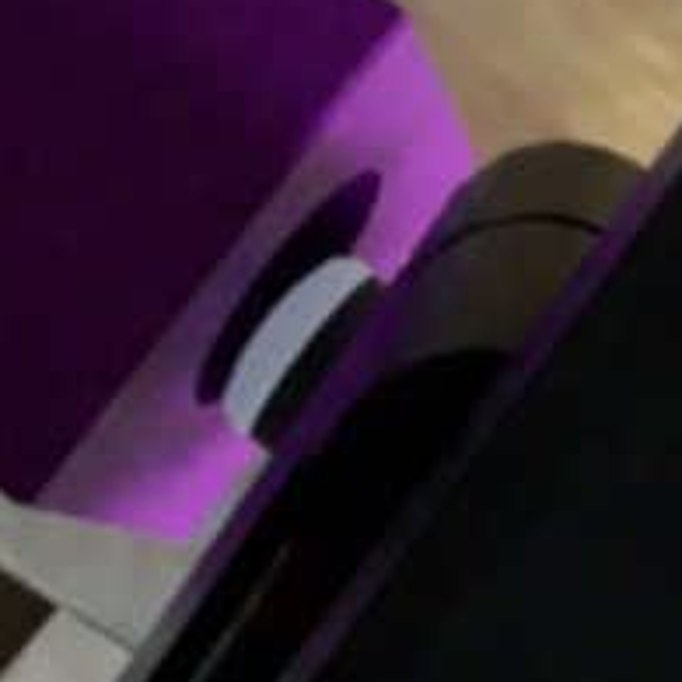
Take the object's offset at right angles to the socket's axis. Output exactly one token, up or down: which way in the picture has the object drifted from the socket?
down

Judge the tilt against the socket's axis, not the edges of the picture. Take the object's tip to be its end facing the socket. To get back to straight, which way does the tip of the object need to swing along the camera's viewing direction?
Away from the camera

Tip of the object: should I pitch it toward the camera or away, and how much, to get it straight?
Away, 4°

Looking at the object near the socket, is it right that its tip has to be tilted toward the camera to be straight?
No

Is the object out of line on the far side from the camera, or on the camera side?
On the camera side, 4.6 mm.

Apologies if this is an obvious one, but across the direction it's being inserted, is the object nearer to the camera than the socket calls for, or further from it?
nearer
